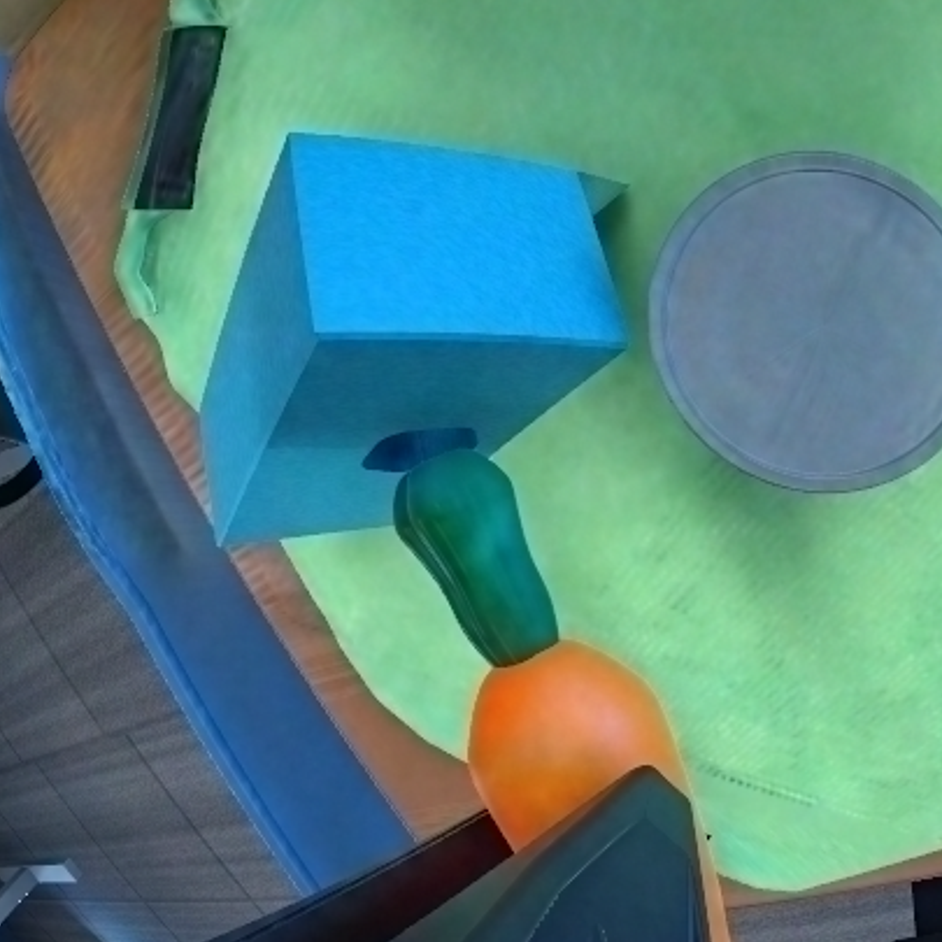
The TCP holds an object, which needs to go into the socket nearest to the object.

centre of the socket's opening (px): (420, 450)
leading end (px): (431, 460)
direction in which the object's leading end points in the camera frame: [-0.42, -0.90, -0.12]
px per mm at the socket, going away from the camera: 2.1
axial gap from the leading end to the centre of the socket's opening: 5.7 mm
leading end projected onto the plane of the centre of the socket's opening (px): (423, 423)
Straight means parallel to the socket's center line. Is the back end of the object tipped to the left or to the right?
right
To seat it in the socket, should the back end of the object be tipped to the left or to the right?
left
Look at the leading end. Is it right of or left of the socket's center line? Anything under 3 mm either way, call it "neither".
neither
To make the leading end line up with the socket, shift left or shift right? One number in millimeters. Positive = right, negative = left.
-1.4
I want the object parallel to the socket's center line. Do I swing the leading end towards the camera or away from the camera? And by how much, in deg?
away, 10 degrees
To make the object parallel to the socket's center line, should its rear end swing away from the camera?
no
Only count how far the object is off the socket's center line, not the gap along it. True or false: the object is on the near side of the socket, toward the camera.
True
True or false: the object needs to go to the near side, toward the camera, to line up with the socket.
False
